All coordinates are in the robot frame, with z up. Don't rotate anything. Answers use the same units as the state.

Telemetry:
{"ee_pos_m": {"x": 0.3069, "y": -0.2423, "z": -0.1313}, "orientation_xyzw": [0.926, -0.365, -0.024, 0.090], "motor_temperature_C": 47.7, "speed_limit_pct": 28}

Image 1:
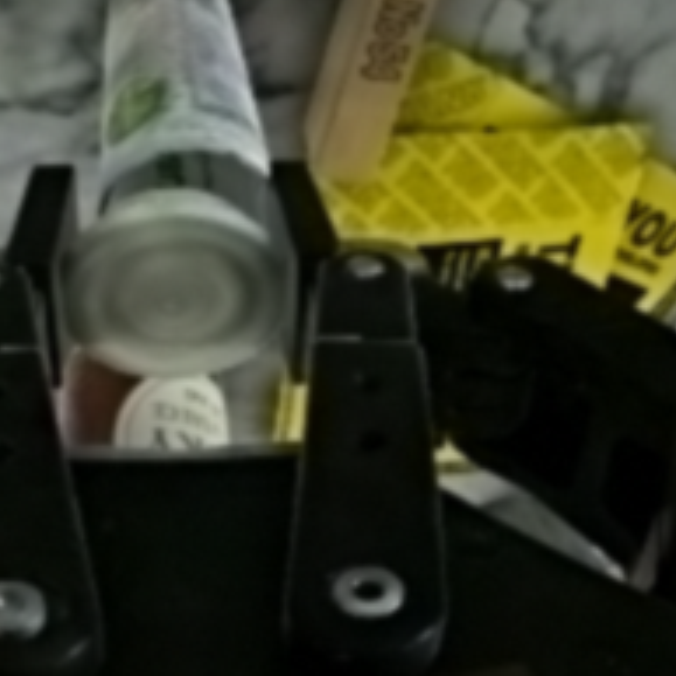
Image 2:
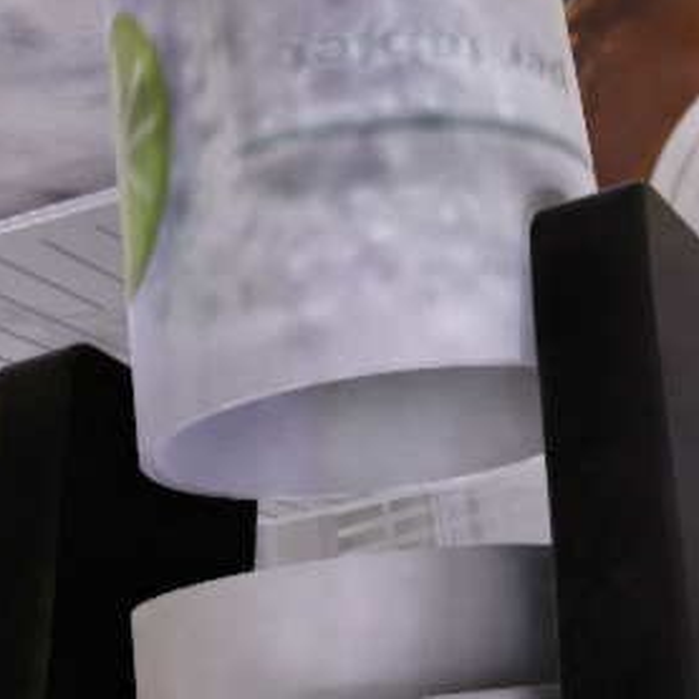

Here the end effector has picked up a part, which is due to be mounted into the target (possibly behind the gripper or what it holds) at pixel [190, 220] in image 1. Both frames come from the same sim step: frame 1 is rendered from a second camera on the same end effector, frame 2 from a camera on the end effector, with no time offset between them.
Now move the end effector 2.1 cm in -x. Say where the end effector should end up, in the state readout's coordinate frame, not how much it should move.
{"x": 0.2859, "y": -0.2423, "z": -0.1313}
